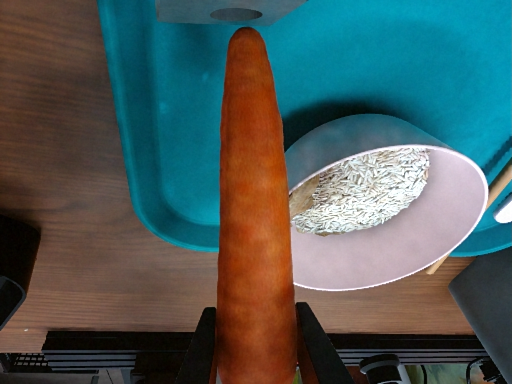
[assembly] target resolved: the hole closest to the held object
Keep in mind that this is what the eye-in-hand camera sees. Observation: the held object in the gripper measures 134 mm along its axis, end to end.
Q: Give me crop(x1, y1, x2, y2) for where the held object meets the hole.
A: crop(170, 0, 370, 200)
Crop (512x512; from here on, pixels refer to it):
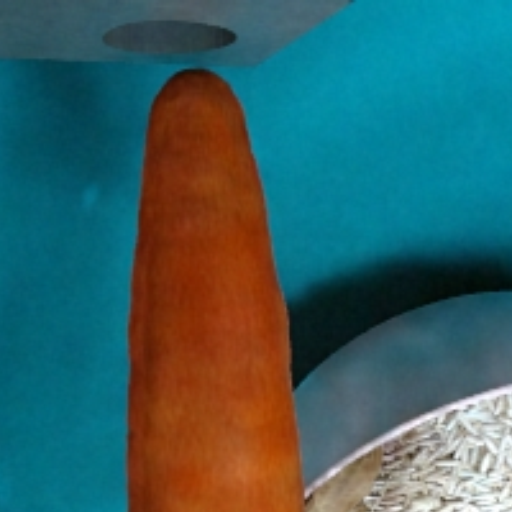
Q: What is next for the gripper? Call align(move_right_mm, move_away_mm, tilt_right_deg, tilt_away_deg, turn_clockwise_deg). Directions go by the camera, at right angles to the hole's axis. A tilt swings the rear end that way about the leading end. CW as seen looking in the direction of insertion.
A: align(-2.5, -4.7, 0, 0, 0)
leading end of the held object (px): (195, 65)
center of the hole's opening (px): (169, 38)
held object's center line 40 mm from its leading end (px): (206, 431)
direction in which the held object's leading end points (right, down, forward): [-0.03, -0.96, -0.27]
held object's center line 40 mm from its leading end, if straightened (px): (208, 431)
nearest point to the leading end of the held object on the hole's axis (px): (170, 55)
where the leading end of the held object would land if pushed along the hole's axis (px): (194, 49)
